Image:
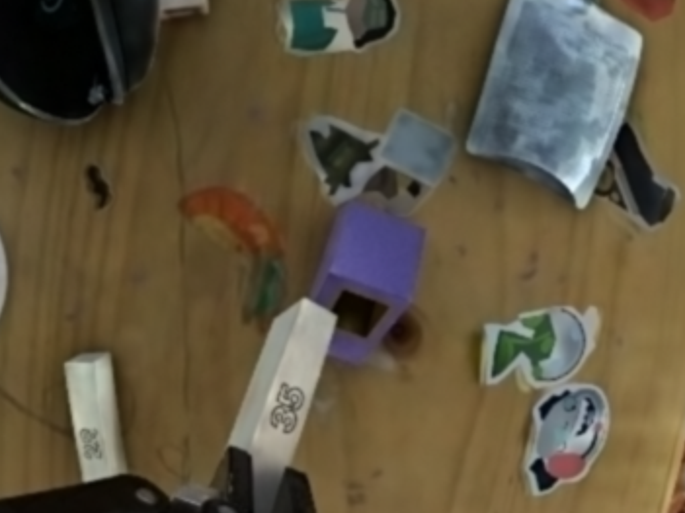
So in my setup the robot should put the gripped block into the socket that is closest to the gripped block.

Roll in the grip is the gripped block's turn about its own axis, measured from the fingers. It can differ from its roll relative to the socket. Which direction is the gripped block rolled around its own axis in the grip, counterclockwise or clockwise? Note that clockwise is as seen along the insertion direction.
Clockwise
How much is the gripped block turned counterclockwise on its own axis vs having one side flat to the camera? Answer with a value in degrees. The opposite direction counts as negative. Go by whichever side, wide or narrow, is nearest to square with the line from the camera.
-20
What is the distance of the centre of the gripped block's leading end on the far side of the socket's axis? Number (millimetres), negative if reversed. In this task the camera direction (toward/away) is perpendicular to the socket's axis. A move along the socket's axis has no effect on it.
-8
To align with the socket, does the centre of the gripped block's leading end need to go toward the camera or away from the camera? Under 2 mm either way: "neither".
Away
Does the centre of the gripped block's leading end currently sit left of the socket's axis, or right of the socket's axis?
Left
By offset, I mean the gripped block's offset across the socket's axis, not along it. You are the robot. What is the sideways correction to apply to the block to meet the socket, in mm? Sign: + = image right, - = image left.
+17 mm
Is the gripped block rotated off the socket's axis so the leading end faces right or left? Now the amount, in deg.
Right, 1 degree
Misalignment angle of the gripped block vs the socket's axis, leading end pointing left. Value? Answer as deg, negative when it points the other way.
-1
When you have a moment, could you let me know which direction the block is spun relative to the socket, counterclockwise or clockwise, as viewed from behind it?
Clockwise
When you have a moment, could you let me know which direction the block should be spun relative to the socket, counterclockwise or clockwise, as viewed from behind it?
Counterclockwise
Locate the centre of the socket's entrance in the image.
(355, 315)
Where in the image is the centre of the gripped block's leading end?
(305, 317)
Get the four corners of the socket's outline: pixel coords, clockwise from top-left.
(343, 289), (390, 306), (366, 338), (323, 322)
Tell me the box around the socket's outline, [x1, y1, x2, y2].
[323, 289, 390, 338]
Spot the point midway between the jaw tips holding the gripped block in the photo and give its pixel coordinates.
(254, 487)
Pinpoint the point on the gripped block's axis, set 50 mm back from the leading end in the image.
(258, 450)
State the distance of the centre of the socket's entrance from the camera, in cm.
21.0 cm
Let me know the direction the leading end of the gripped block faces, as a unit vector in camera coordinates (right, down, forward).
[0.28, -0.80, 0.53]
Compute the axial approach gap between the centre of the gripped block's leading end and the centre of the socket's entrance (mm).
11 mm
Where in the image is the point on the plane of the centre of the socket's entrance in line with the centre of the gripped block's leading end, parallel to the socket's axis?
(313, 291)
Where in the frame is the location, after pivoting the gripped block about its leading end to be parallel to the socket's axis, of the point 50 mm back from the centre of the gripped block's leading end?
(261, 450)
